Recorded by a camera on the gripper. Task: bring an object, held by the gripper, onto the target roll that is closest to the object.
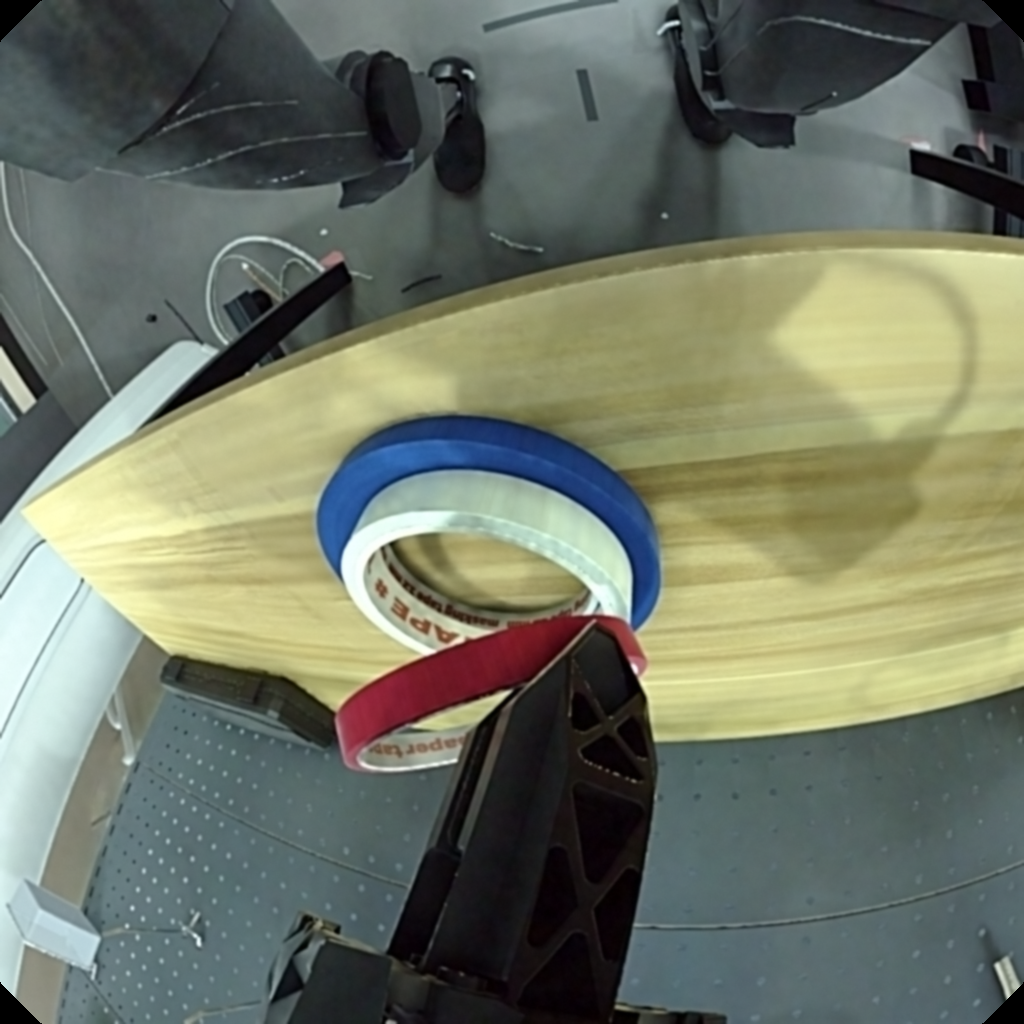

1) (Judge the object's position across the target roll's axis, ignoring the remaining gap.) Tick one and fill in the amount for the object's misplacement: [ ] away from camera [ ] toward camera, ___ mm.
Toward camera, 1.1 mm
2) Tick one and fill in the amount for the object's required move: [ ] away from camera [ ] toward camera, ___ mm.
Away from camera, 1.1 mm
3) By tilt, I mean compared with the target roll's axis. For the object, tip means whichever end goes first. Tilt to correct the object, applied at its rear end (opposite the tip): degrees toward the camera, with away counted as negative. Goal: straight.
3°
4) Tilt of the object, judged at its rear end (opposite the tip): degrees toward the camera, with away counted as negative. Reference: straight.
-3°
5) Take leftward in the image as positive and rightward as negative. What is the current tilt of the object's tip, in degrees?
30°
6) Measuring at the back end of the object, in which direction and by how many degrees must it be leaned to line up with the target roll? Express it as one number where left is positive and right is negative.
+30°
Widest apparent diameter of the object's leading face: 309 px
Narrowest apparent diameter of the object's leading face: 85 px
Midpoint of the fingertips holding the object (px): (585, 634)
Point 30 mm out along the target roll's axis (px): (460, 707)
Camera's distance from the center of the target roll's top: 14.8 cm
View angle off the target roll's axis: 61 deg
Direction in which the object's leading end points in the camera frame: [-0.33, -0.76, 0.56]
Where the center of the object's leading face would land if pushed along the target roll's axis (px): (504, 620)
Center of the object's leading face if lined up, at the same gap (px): (465, 686)
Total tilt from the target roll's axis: 30 deg
